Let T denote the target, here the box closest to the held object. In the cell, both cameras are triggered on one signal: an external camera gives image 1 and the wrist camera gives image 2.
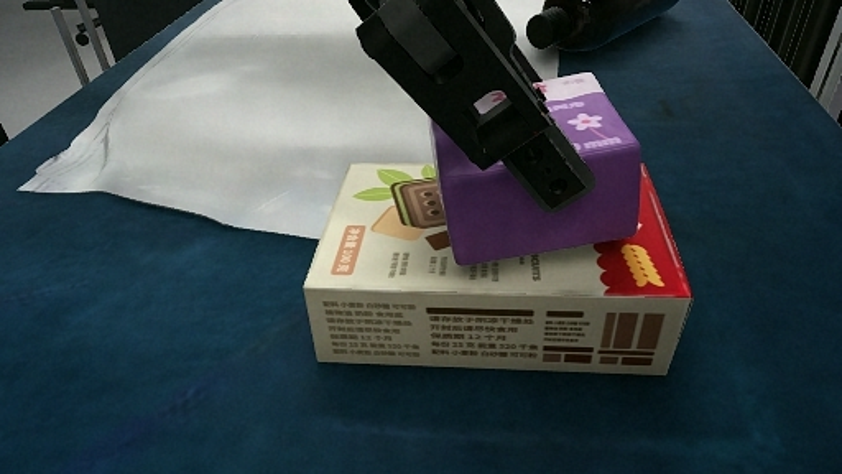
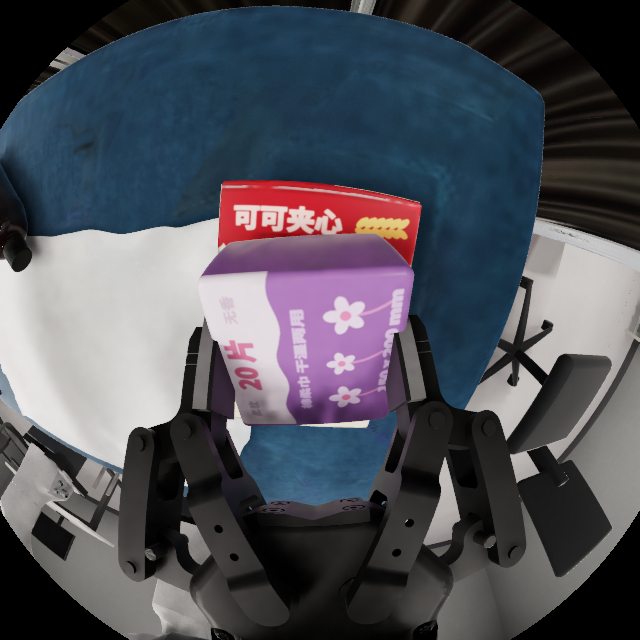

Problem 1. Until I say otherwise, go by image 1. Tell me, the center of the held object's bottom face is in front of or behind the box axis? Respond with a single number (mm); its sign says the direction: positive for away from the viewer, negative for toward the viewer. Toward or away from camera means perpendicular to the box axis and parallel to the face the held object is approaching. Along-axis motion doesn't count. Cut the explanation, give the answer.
3

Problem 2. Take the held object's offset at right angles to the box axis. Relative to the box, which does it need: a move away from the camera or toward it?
toward

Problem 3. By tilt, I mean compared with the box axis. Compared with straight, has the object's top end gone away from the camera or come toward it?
Toward

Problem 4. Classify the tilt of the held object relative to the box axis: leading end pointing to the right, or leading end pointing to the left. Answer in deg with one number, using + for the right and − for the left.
7

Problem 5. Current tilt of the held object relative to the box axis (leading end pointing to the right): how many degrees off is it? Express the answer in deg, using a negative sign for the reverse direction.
7

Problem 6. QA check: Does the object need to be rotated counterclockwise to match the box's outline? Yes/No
No

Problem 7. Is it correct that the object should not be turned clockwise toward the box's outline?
No
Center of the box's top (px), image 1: (491, 218)
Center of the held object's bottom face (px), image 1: (526, 205)
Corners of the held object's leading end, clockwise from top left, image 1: (438, 178), (591, 150), (638, 238), (450, 271)
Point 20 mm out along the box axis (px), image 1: (492, 180)
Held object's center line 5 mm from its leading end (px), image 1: (526, 195)
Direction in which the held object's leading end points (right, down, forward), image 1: [0.19, 0.77, 0.61]
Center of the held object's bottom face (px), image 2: (306, 310)
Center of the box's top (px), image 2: (307, 332)
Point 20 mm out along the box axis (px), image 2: (306, 352)
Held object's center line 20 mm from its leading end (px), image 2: (305, 334)
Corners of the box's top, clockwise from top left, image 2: (219, 180), (426, 203), (367, 429), (229, 418)
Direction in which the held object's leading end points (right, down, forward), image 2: [-0.03, -0.54, 0.84]
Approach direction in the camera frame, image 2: [-0.02, -0.43, 0.90]
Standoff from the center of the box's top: 6 mm
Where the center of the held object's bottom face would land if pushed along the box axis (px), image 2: (306, 305)
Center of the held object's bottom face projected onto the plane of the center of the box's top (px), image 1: (526, 216)
